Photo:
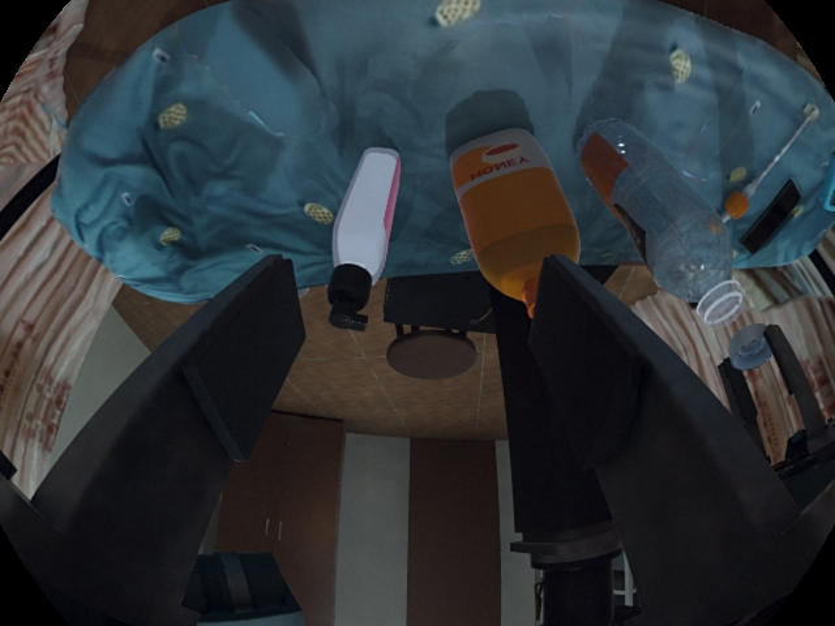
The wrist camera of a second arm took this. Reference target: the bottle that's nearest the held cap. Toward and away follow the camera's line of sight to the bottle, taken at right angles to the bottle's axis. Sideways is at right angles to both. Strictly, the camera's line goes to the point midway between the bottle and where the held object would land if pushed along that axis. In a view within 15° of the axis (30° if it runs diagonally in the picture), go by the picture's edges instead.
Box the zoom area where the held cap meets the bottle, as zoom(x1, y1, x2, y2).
zoom(670, 250, 810, 390)
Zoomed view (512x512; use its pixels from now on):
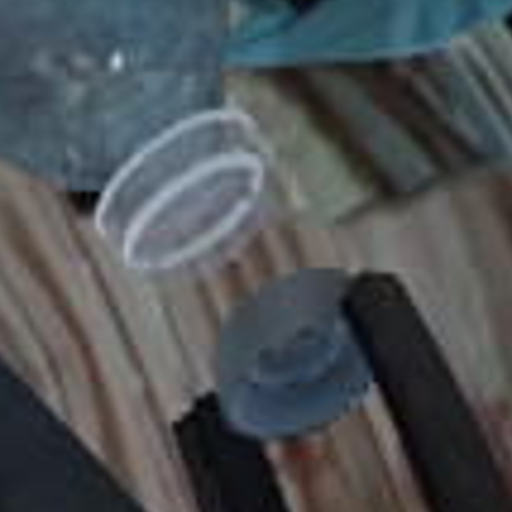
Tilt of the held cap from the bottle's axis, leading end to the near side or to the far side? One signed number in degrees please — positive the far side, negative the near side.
17
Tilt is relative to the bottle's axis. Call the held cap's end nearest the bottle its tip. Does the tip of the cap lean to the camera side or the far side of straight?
It leans to the far side, by 17°.
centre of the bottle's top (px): [209, 243]
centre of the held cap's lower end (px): [287, 329]
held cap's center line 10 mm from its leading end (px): [302, 375]
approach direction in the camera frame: [0.01, -0.80, 0.60]
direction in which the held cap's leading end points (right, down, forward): [0.31, -0.73, 0.61]
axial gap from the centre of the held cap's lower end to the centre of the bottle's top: 23.4 mm
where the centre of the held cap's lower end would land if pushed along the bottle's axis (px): [233, 220]
